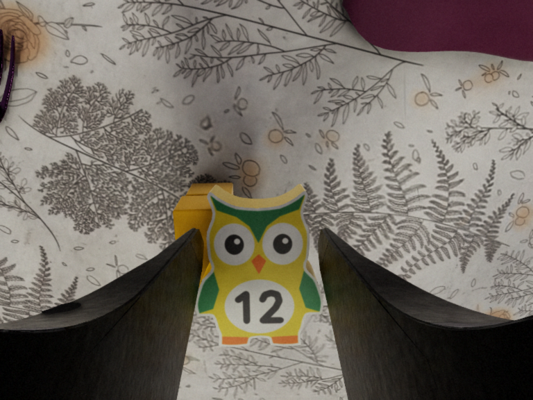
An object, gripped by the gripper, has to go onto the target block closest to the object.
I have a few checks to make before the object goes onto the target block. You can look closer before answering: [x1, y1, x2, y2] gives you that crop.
[110, 80, 430, 400]
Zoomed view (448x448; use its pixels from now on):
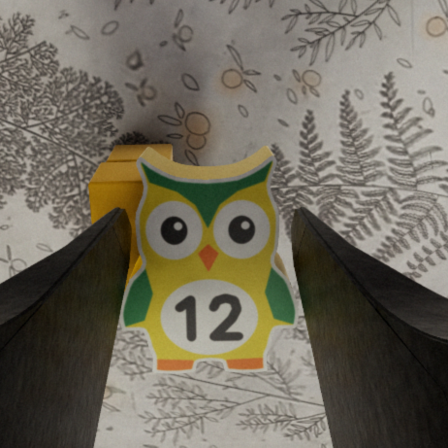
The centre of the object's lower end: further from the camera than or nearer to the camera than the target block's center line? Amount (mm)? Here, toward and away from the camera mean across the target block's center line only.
nearer, 5.7 mm
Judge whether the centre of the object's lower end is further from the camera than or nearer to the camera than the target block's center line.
nearer
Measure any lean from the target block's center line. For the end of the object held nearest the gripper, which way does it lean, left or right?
left
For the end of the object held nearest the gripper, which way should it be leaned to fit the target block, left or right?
right
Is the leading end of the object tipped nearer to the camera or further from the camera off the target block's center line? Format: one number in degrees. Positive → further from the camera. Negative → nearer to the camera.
5
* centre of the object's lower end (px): (209,247)
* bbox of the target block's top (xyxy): [86, 179, 173, 313]
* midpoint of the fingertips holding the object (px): (208,201)
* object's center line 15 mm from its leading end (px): (208,265)
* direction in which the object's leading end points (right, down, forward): [-0.01, -0.21, 0.98]
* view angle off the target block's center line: 27°
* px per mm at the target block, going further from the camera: 2.6
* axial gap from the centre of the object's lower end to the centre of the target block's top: 7.1 mm
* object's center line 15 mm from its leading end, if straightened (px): (211,269)
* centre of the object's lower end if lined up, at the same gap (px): (129,258)
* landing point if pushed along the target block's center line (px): (208,238)
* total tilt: 6°
